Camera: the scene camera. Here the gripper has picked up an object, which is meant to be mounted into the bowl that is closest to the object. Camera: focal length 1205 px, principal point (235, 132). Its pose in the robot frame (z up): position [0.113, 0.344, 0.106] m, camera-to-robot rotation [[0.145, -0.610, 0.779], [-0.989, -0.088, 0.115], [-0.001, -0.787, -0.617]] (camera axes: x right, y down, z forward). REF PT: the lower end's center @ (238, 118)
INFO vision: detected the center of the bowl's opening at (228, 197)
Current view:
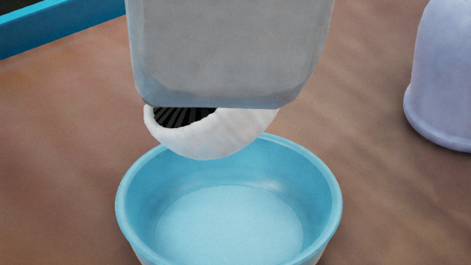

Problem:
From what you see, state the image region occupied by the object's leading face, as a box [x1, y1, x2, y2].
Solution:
[190, 75, 286, 162]

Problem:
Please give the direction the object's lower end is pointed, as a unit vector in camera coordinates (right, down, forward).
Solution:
[0.56, 0.65, 0.52]

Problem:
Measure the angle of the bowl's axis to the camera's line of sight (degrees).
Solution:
49°

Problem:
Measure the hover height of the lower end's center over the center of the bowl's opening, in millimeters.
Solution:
28.8 mm

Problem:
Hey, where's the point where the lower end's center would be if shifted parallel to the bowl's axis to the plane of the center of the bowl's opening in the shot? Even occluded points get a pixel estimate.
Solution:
(238, 188)

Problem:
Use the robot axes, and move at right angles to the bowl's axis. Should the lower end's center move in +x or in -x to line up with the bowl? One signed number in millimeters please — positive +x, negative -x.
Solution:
-4.7

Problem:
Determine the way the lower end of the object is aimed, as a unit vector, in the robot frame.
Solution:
[0.09, -0.55, -0.83]

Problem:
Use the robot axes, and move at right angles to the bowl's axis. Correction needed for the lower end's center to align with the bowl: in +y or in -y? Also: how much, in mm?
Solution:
+y, 2.3 mm

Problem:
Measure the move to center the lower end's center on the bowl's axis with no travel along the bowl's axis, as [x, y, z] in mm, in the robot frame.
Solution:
[-4.7, 2.3, 0.0]

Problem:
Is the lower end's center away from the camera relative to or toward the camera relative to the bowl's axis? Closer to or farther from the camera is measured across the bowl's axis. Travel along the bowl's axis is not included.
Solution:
away

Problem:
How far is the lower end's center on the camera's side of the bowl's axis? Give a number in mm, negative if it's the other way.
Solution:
-4.3

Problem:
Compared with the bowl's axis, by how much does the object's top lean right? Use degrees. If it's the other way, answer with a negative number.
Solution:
-34

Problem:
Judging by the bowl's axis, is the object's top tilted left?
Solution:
yes
